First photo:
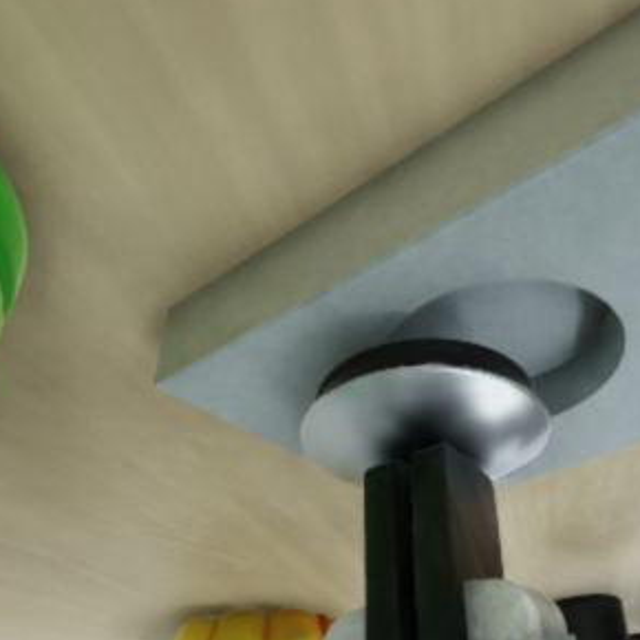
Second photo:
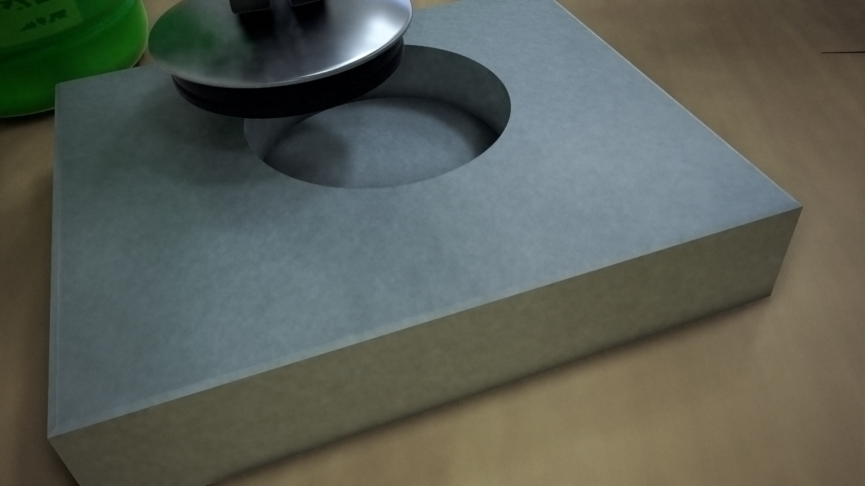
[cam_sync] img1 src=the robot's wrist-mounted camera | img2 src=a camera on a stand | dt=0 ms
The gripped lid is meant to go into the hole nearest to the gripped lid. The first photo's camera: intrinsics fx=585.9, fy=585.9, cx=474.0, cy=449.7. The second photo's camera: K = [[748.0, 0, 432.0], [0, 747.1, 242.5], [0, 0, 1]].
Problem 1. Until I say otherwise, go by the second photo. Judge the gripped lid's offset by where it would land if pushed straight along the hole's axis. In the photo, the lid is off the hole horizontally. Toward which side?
The left side

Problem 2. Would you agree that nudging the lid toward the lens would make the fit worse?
No

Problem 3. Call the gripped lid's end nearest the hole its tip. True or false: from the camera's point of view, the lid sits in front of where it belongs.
False

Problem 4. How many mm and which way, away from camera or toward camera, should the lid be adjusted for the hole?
7 mm toward the camera.
